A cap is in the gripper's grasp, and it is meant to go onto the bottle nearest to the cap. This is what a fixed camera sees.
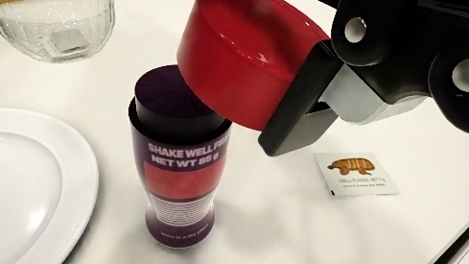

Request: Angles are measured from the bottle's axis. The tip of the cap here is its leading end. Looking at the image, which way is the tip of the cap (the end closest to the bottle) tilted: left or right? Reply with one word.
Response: left

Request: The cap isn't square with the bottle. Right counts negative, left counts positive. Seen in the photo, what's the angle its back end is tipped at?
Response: -17°

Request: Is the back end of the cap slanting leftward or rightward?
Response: It slants rightward.

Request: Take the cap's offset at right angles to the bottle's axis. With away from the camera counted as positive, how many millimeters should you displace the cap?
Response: 23.7 mm

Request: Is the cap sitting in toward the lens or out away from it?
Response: in

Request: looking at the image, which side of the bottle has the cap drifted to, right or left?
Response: right

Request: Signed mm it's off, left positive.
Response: -24.1 mm

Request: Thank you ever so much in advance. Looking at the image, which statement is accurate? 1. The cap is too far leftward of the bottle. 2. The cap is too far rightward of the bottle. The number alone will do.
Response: 2

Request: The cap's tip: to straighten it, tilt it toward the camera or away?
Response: Toward, by 5°.
